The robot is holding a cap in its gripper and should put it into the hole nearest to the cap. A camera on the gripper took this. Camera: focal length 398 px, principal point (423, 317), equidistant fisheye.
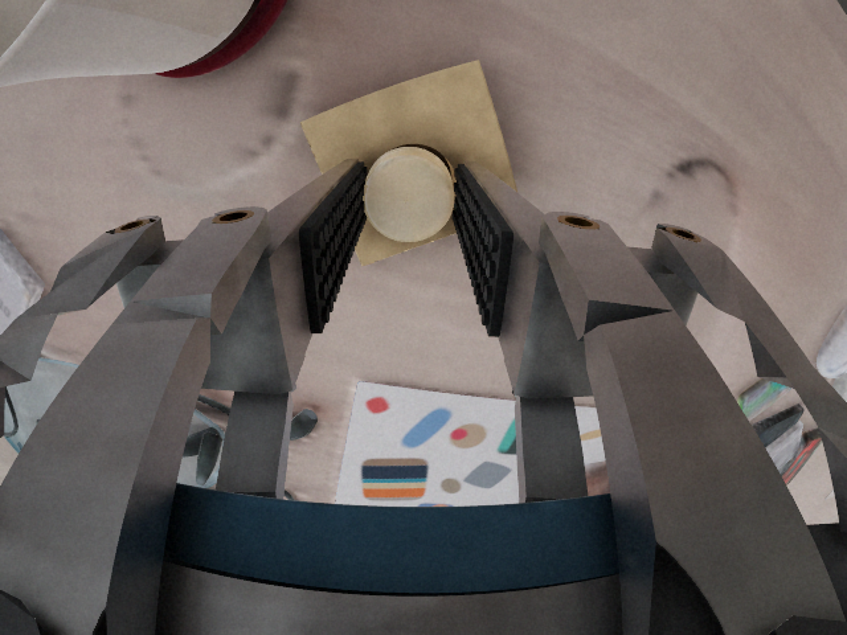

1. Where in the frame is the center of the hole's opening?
(413, 186)
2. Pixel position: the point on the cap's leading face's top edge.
(408, 146)
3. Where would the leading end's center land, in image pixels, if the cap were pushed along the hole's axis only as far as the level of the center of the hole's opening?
(408, 187)
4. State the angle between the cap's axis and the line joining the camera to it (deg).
13 degrees
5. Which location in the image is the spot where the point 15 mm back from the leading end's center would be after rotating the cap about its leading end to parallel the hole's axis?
(411, 197)
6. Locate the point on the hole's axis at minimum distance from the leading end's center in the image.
(413, 187)
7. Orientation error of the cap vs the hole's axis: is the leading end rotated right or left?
right
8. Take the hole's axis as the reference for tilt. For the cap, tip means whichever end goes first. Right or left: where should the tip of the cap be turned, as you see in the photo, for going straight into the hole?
left
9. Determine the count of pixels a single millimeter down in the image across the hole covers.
2.7
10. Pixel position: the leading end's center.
(408, 188)
